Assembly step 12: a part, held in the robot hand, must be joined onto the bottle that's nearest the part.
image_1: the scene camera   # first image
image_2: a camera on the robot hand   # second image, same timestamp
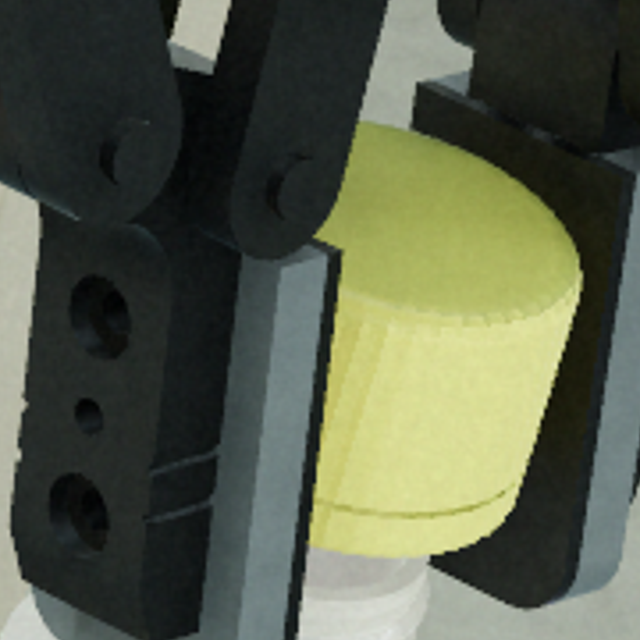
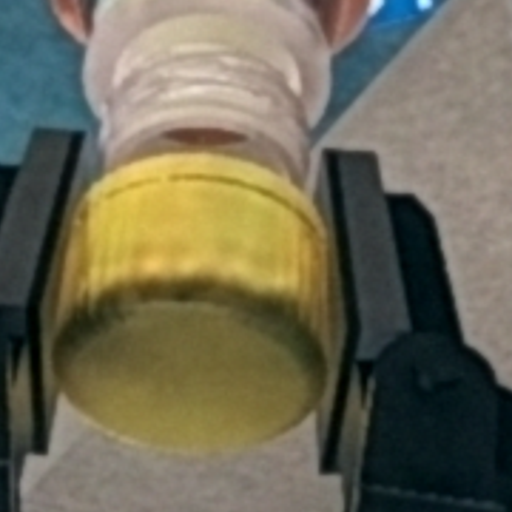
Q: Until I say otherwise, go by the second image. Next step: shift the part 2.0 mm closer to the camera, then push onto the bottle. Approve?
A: No. Tilt the part's back end 2° farther from the camera, pivoting on its leading end. Then make that move, and slide it straight on.
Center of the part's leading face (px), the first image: (319, 448)
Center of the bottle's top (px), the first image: (278, 504)
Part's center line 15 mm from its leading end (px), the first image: (371, 284)
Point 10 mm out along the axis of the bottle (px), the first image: (316, 399)
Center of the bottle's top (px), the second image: (202, 188)
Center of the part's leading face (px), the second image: (198, 241)
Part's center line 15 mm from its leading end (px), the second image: (191, 341)
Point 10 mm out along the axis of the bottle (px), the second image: (199, 252)
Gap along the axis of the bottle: 6.8 mm
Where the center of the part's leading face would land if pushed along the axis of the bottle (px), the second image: (200, 199)
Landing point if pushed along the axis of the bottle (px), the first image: (293, 519)
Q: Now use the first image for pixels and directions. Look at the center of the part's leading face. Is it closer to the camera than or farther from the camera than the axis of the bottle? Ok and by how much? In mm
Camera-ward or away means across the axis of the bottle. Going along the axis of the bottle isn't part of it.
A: 1.3 mm closer
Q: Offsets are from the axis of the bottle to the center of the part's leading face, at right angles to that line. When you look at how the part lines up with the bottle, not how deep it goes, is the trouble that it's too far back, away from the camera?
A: No
